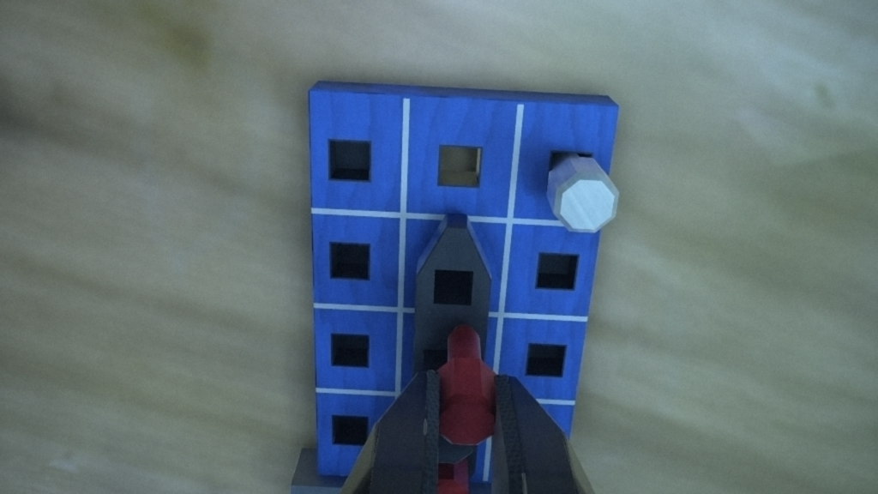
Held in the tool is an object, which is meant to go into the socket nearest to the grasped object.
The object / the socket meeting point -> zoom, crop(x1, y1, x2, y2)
crop(340, 210, 600, 470)
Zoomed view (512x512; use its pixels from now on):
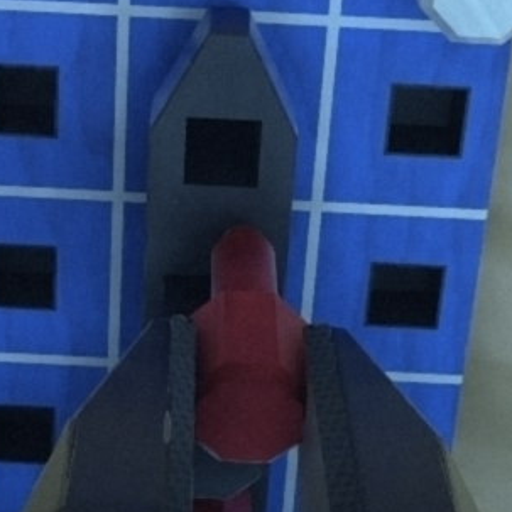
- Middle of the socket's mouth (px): [222, 152]
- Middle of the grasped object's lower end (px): [242, 240]
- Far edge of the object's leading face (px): [242, 261]
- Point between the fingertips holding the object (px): [248, 336]
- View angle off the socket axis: 27 degrees
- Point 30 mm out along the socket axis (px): [223, 318]
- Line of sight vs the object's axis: 35 degrees
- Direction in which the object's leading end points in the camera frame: [0.01, -0.46, 0.89]
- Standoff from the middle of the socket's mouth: 0.0015 m
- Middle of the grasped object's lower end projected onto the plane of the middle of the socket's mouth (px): [242, 233]

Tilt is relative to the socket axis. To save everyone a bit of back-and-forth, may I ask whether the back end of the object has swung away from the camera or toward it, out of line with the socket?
Away

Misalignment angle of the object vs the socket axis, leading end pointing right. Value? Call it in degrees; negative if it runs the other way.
0

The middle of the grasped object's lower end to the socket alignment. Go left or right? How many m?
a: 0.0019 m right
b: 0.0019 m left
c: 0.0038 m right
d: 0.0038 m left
b

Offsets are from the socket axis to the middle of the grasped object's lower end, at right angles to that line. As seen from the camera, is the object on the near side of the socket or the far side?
far

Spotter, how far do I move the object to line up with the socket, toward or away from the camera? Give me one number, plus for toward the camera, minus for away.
+9.3 mm
